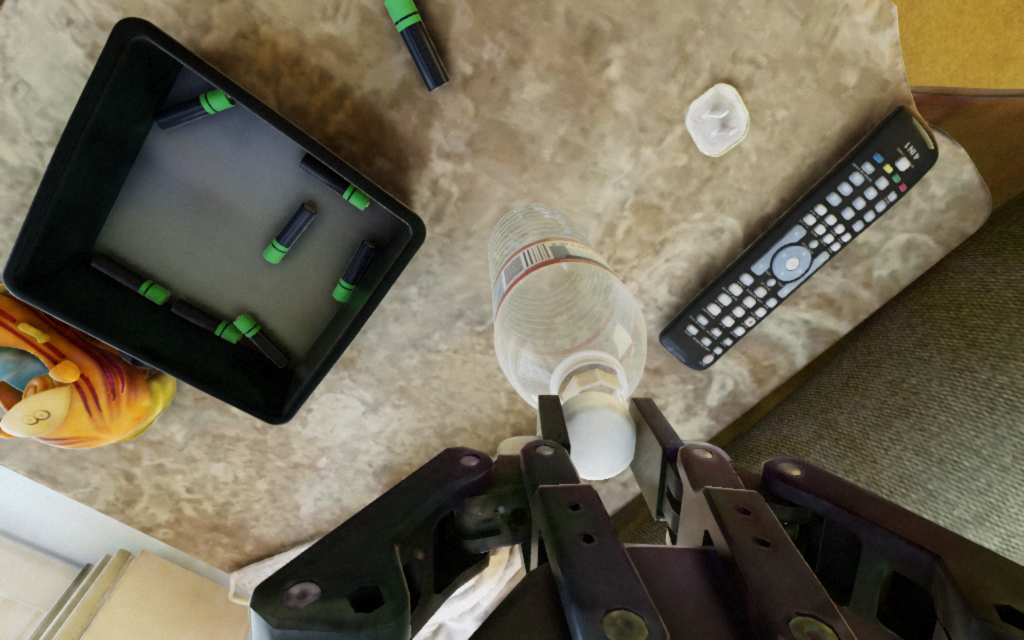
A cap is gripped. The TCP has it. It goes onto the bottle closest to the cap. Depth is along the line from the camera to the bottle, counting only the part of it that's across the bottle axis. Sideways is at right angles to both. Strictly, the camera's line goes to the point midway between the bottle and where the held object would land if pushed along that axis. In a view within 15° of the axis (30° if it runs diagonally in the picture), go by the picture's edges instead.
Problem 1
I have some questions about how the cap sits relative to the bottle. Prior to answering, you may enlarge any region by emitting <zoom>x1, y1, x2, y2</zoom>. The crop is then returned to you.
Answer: <zoom>500, 340, 650, 490</zoom>
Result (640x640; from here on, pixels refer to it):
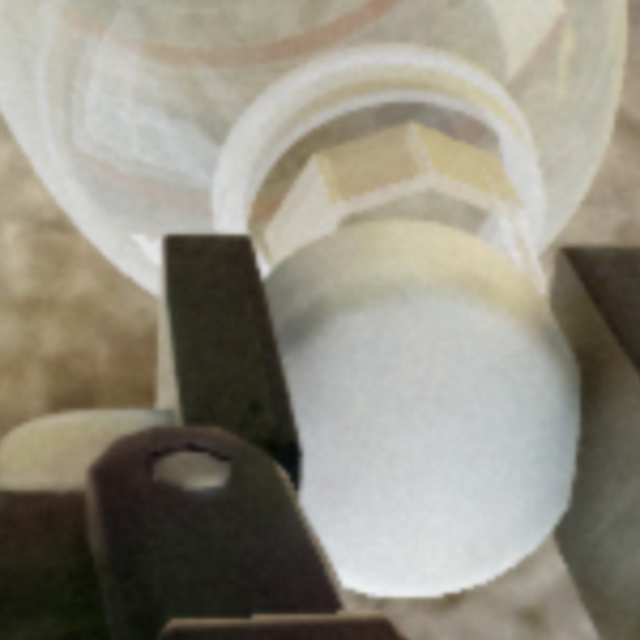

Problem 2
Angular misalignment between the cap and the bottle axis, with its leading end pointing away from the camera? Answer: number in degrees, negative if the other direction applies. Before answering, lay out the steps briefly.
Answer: If it were straight, the cap would be seen about 39° from end-on
It's seen about 25° from end-on
Its rear end leans 39 - 25 = 14° nearer to the camera, so its leading end points further from the camera
Answer: +14

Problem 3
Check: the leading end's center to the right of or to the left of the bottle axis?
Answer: left

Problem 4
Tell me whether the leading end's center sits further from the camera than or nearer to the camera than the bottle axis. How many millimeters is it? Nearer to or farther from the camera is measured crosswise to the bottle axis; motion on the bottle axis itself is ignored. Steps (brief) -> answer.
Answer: Leading end at [392, 381], bottle at [414, 289]
Gap along the axis ≈ 5.7 mm
Pushed straight on, it lands at [376, 338]
Its miss has a component of 33.3 px further from the camera
Scale that way ≈ 10.16 px/mm
Offset = 33.3 / 10.16 = 3.3 mm
Answer: 3.3 mm further
